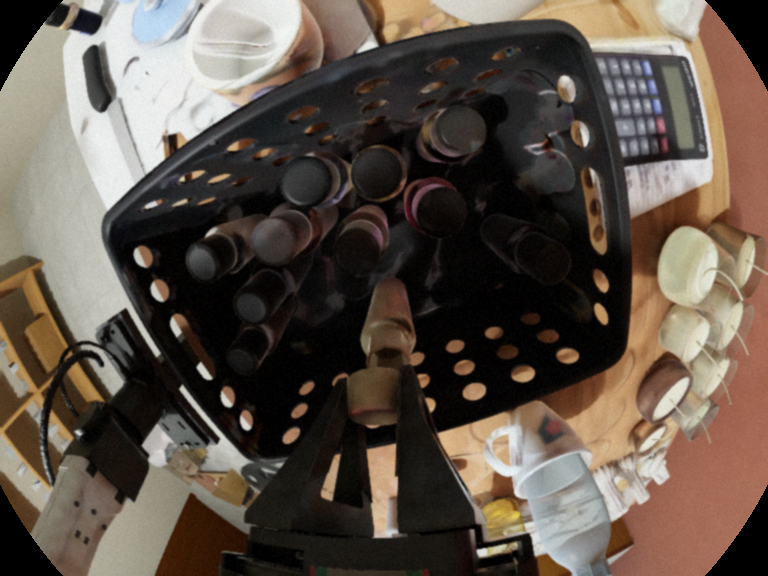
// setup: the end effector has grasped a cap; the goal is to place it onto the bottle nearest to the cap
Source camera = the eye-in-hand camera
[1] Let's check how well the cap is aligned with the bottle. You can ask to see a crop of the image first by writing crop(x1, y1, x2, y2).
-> crop(320, 330, 430, 440)
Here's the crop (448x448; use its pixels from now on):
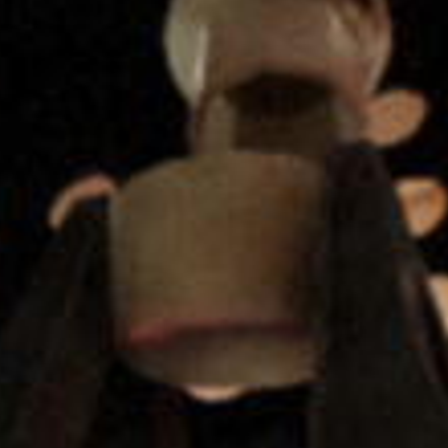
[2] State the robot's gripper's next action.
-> Tilt the cap's rear end 4.2° left and 24.2° towards the camera, pivoting on its leading end. Shift the cap 5.5 mm right. Then guide it straight on.
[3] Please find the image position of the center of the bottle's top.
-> (277, 134)
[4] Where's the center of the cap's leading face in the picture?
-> (229, 199)
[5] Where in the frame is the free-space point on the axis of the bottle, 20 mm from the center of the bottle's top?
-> (277, 242)
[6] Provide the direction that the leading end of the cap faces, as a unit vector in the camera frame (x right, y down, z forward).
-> [-0.06, -0.73, 0.68]
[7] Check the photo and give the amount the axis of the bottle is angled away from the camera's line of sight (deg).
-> 36.9°
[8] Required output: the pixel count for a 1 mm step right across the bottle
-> 8.1
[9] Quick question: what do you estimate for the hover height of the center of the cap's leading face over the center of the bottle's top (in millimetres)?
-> 12.6 mm
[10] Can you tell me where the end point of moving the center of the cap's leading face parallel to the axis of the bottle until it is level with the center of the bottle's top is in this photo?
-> (232, 134)
